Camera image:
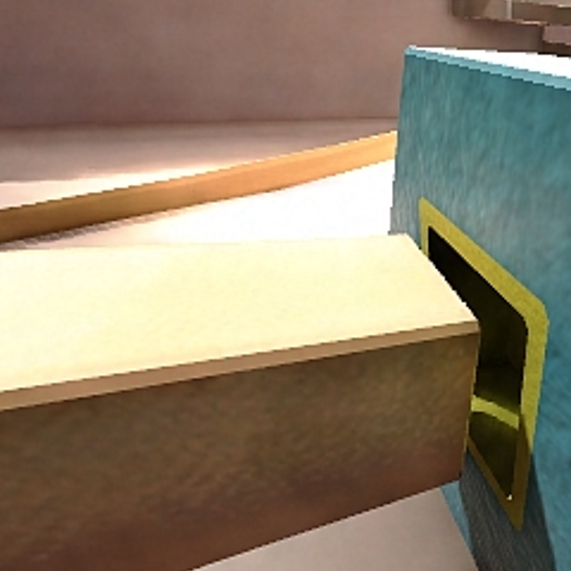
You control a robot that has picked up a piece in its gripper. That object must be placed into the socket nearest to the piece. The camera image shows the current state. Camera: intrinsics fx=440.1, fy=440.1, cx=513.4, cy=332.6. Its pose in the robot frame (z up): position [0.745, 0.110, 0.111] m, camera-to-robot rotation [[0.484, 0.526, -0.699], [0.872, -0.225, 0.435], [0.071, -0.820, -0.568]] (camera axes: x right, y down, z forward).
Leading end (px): (435, 353)
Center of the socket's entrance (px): (467, 358)
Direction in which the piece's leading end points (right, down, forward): [0.86, -0.15, 0.48]
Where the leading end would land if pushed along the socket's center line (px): (457, 347)
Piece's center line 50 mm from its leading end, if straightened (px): (84, 444)
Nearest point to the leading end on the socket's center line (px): (444, 364)

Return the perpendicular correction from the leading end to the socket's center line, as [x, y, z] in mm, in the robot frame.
[4.6, 0.0, 0.7]

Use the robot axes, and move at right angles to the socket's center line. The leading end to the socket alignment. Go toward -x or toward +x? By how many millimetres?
+x, 4.6 mm

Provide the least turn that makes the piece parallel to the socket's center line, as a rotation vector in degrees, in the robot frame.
[5, 0, 0]

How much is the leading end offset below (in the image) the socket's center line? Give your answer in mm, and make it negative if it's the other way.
-2.4

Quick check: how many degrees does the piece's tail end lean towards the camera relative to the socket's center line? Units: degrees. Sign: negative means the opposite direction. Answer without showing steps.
3

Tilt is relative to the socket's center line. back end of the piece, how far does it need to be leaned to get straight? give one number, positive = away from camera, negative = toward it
+3°

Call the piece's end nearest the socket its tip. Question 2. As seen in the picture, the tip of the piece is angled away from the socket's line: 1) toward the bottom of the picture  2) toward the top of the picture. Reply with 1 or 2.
1

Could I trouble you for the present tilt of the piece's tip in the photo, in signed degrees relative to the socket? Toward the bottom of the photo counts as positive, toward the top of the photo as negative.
+4°

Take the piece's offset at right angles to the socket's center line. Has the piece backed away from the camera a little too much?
Yes

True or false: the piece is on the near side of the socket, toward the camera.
False
